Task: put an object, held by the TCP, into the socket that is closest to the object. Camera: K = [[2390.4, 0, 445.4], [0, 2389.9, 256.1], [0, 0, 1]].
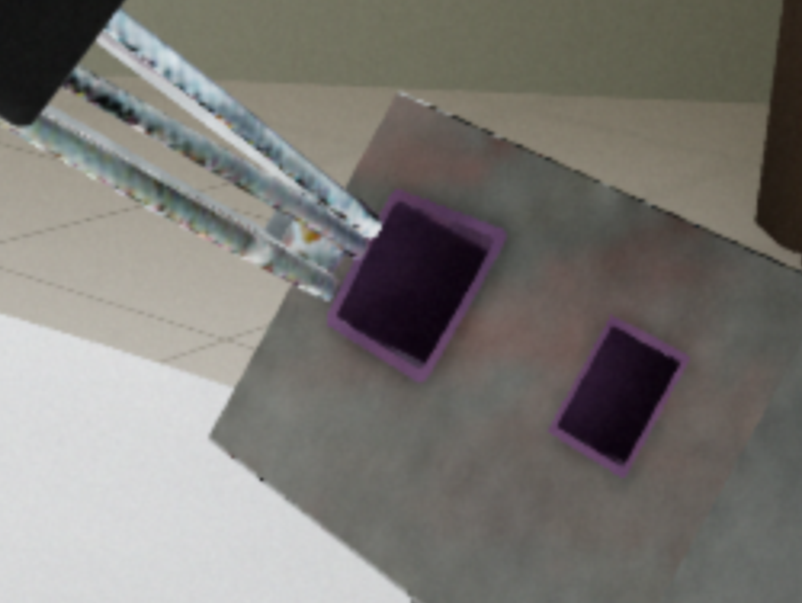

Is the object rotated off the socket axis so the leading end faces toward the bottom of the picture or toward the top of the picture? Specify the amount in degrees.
down, 3.9°
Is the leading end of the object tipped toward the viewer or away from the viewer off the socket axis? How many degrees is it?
away, 4.3°
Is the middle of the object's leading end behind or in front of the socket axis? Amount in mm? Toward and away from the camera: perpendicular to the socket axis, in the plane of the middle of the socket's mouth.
behind, 4.9 mm
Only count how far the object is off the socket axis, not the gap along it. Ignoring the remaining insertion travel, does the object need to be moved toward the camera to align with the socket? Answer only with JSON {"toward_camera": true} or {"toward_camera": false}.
{"toward_camera": true}
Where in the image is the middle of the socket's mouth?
(412, 278)
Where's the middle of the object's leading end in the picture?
(349, 253)
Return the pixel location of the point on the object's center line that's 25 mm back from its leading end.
(101, 91)
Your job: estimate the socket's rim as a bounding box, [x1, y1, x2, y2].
[332, 191, 495, 371]
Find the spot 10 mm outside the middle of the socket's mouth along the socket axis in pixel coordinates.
(309, 222)
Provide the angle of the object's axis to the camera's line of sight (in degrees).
51.8°
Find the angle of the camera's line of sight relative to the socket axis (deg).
54.3°
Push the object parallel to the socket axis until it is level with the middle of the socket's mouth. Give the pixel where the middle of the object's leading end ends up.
(373, 266)
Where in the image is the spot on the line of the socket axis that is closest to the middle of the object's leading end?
(387, 264)
